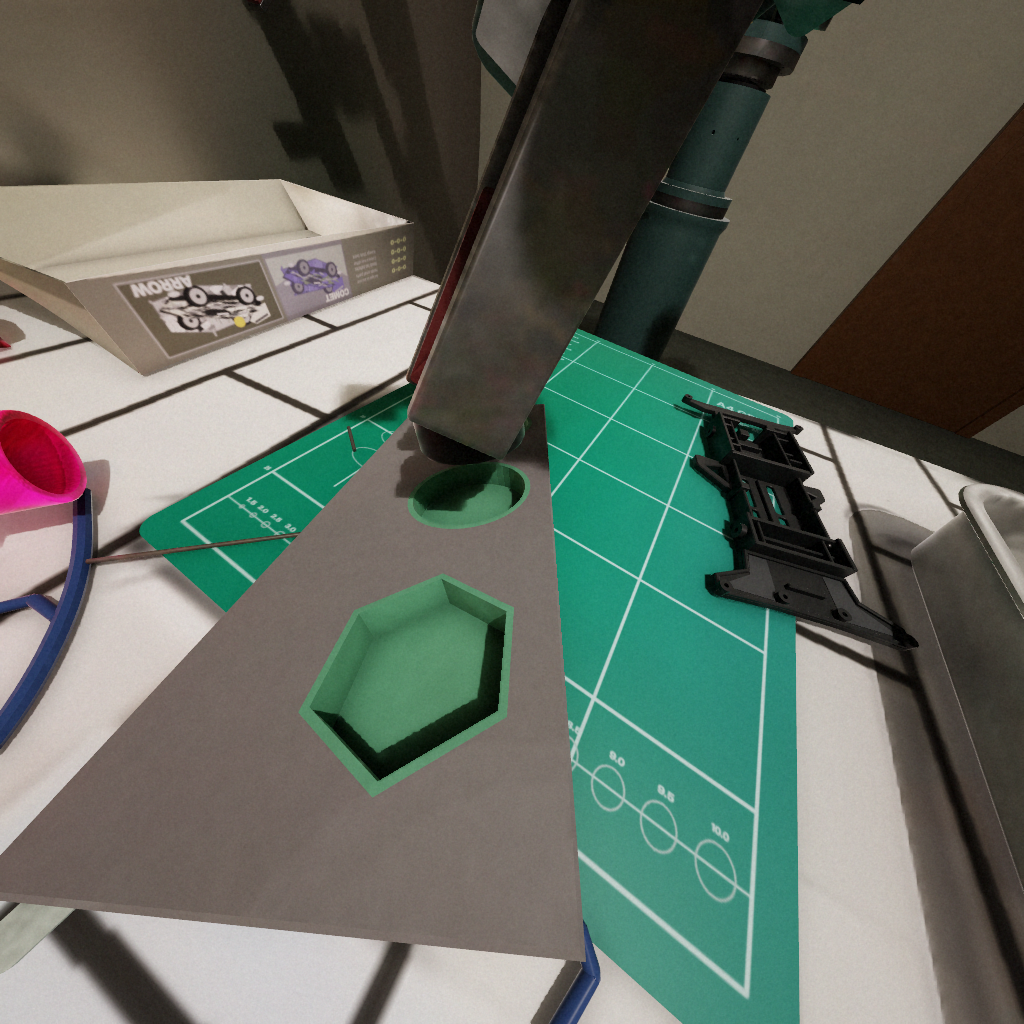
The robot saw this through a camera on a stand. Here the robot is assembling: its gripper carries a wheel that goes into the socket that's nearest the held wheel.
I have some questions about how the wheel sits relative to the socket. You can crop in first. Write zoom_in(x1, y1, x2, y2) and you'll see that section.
zoom_in(400, 330, 620, 550)
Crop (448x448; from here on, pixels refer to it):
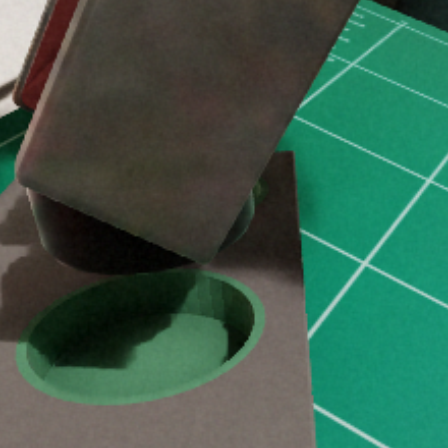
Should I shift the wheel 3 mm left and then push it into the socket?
Yes. It's already straight, so go ahead.
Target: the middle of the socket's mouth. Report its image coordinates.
[141, 326]
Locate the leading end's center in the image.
[150, 229]
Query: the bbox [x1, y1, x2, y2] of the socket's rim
[27, 272, 254, 397]
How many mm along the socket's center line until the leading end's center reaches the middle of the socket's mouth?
12 mm
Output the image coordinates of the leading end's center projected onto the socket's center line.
[121, 235]
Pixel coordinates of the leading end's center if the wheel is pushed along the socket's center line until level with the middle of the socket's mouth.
[167, 320]
